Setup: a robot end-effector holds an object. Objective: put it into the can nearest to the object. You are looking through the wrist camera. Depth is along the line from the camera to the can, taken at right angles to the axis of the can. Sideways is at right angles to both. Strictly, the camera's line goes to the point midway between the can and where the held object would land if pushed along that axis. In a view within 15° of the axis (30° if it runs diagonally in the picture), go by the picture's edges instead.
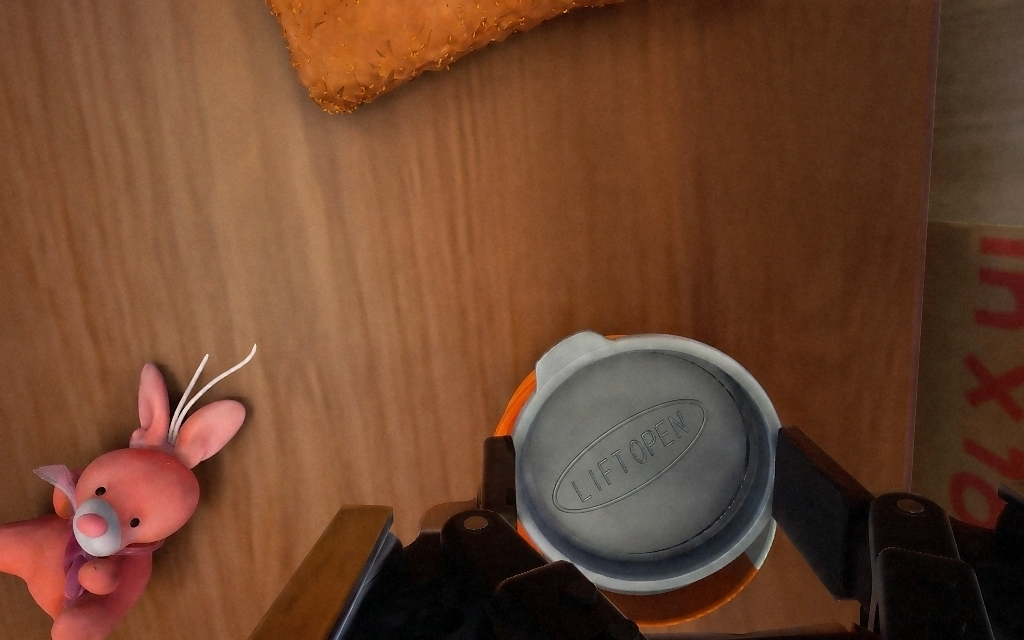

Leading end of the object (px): (638, 454)
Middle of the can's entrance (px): (656, 521)
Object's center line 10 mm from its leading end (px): (646, 472)
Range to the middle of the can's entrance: 18.6 cm
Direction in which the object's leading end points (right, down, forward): [-0.02, -0.23, 0.97]
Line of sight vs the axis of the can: 33°
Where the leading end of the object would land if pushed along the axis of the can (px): (636, 450)
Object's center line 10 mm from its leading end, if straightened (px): (647, 472)
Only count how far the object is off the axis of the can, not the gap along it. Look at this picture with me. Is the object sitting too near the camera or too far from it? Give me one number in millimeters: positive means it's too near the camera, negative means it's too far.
+20.7 mm
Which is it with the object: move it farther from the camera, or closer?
Move it farther from the camera, 20.7 mm.
